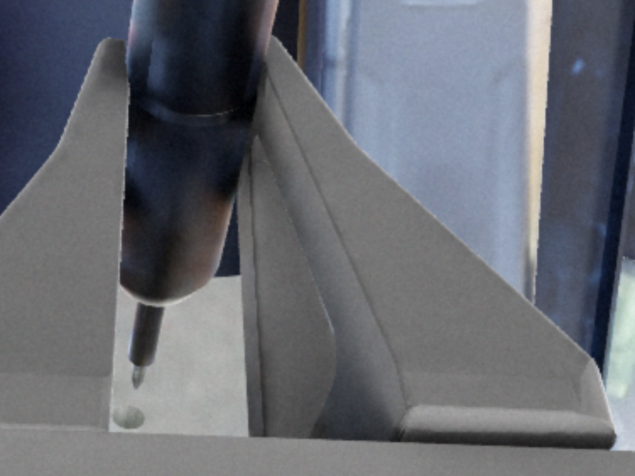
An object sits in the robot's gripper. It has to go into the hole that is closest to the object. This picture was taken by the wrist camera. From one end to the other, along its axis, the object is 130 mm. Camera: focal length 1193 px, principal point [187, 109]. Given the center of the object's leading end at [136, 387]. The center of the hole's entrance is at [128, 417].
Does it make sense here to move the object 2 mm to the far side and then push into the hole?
No. That move goes the wrong way. Swing the object's rear end 13.8° to the far side, pivoting on its leading end. Move the object 2 mm to the near side. Then push it straight in.
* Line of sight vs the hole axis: 46.5°
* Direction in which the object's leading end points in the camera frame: [-0.13, 0.72, 0.68]
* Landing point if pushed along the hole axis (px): [132, 409]
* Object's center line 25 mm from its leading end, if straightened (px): [156, 276]
